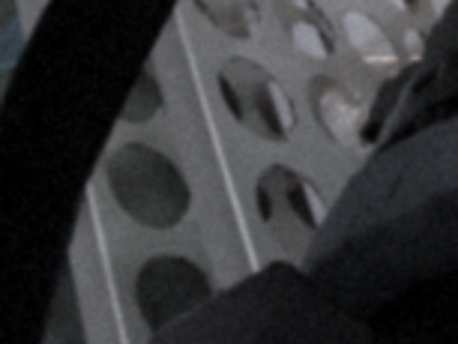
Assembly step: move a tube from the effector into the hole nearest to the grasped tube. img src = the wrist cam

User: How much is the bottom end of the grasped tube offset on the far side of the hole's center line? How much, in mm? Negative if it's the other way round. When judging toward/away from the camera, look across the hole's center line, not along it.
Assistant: -5.5
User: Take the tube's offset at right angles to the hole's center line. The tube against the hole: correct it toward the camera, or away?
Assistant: away
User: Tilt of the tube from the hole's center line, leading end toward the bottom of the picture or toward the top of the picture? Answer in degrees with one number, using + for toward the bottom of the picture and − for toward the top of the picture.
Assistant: 1.7
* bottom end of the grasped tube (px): (336, 115)
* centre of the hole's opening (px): (340, 113)
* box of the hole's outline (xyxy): [307, 76, 371, 153]
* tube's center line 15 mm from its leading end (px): (391, 70)
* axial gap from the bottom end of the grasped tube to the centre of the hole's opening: 2.4 mm
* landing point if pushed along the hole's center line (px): (328, 121)
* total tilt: 1.9 degrees
